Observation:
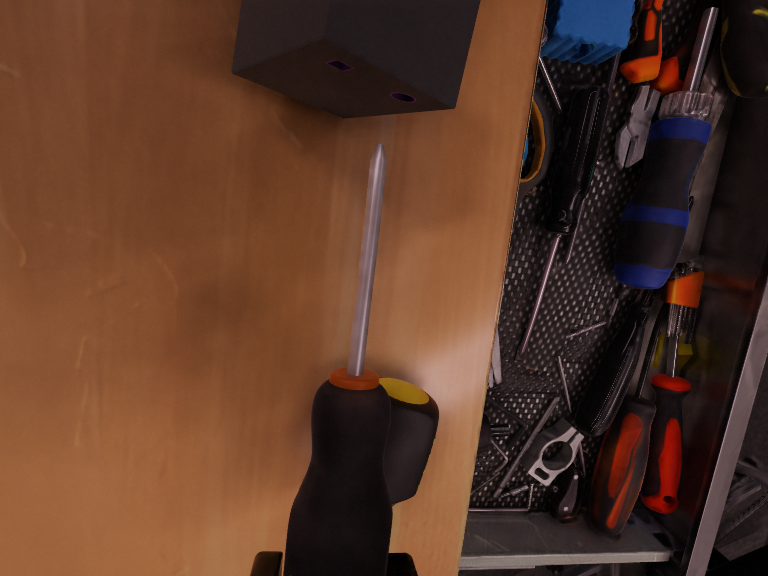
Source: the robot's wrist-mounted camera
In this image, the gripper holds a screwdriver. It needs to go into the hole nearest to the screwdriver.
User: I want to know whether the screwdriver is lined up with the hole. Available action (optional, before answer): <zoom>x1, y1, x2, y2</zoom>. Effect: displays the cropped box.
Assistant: <zoom>290, 0, 540, 250</zoom>
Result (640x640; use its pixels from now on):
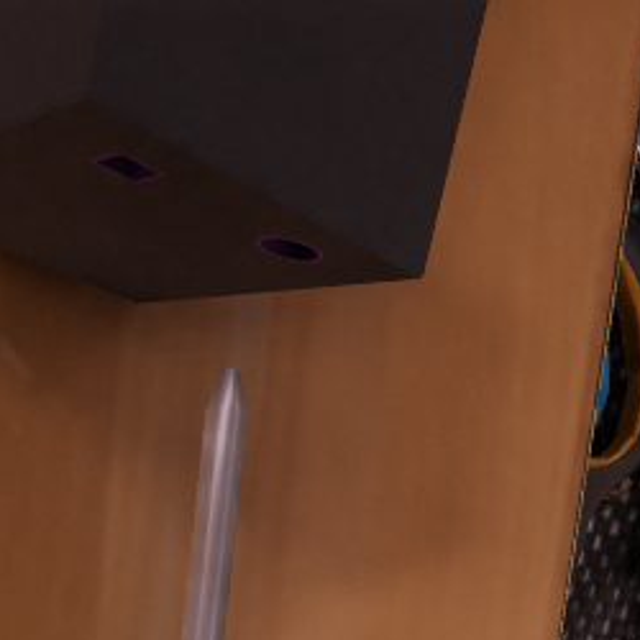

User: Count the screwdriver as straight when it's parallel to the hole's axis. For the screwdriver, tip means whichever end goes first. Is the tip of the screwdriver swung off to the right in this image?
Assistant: No.

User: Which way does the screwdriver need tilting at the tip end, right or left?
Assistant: Right

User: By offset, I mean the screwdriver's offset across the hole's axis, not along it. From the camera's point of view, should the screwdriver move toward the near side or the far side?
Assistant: Toward the far side.

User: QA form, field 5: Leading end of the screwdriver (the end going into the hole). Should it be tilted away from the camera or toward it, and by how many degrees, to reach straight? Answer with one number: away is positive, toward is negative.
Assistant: -7°

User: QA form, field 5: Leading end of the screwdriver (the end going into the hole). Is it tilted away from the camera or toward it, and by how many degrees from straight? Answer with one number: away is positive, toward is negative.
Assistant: 7°

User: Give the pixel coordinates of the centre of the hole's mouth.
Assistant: [289, 249]

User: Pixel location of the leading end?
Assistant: [231, 370]

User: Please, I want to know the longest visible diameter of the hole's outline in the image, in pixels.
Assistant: 59

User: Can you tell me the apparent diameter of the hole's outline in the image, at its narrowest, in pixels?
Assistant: 18

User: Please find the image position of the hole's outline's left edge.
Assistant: [260, 242]

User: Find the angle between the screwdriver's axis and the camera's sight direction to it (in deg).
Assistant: 74

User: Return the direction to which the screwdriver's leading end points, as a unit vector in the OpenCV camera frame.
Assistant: [0.11, -0.99, -0.06]

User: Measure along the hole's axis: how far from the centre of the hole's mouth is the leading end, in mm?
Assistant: 14.1 mm

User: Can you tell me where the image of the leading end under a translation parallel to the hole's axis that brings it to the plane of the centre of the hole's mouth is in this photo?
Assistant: [261, 226]
